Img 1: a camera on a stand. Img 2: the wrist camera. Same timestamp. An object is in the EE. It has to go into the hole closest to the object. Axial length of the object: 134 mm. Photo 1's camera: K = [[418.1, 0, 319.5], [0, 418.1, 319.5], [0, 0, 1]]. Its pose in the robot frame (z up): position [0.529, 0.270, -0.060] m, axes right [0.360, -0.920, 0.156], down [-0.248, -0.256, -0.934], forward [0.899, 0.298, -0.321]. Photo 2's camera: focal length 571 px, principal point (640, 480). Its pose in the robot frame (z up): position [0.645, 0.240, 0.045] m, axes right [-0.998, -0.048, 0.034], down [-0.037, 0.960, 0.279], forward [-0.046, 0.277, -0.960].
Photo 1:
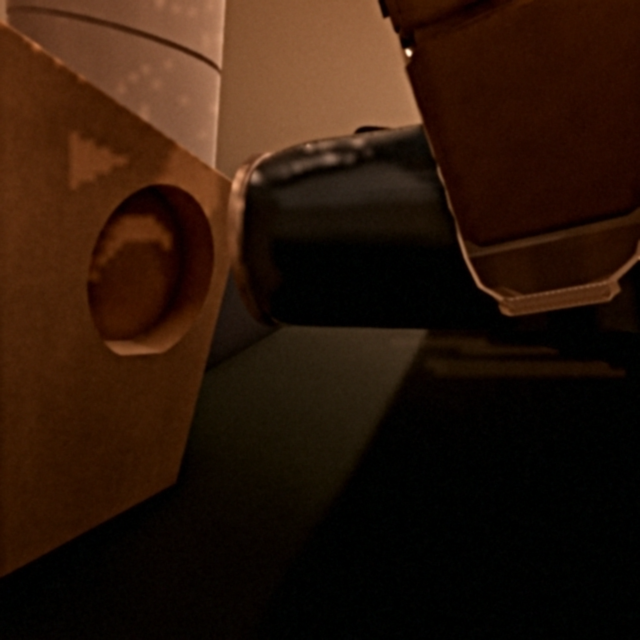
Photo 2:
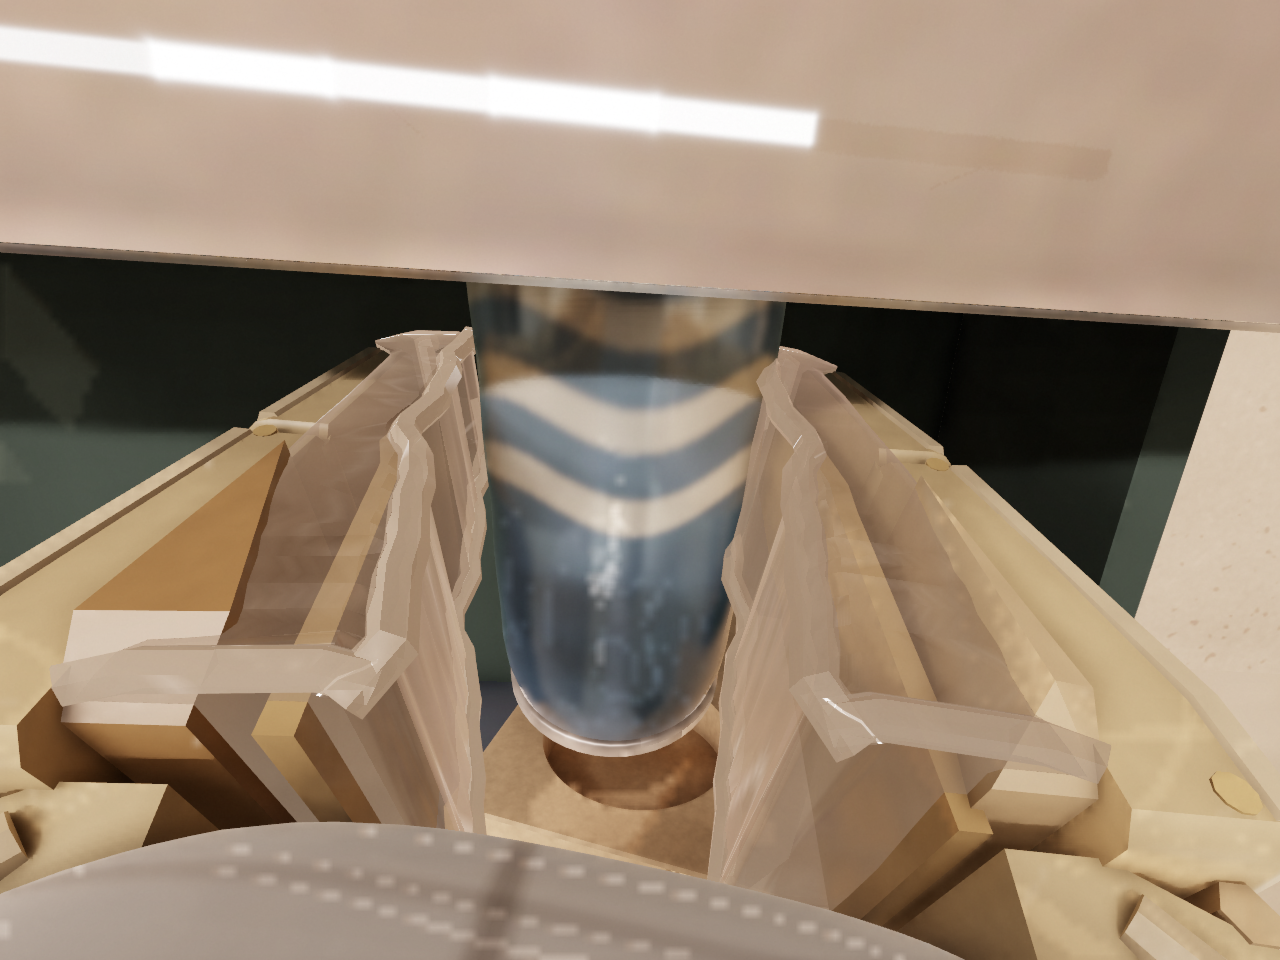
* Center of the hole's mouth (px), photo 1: (162, 274)
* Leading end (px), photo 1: (274, 243)
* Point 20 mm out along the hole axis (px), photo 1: (215, 289)
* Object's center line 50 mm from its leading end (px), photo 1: (449, 233)
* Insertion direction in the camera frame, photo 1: [-0.92, -0.26, 0.30]
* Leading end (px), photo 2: (615, 664)
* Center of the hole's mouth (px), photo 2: (637, 732)
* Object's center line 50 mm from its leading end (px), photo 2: (620, 497)
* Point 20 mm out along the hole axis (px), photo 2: (640, 674)
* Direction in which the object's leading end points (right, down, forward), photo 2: [-0.04, 0.86, 0.51]
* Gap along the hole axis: 34.1 mm
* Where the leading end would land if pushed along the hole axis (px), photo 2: (610, 774)
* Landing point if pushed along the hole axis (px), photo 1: (180, 222)
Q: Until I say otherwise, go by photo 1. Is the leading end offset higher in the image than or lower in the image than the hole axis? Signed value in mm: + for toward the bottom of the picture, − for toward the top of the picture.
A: -17.6
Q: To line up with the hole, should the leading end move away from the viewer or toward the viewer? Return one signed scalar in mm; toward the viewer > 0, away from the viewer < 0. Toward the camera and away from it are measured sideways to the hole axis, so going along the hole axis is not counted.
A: 3.4
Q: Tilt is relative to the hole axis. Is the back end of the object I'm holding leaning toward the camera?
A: Yes.
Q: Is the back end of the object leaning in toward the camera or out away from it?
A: toward
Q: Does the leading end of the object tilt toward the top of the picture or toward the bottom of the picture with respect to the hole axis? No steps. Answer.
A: Down
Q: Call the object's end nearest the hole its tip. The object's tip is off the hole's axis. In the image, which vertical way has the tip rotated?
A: Down
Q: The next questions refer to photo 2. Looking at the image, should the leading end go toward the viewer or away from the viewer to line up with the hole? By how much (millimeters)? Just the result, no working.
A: Away, 16.5 mm
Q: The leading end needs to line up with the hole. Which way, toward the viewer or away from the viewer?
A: Away
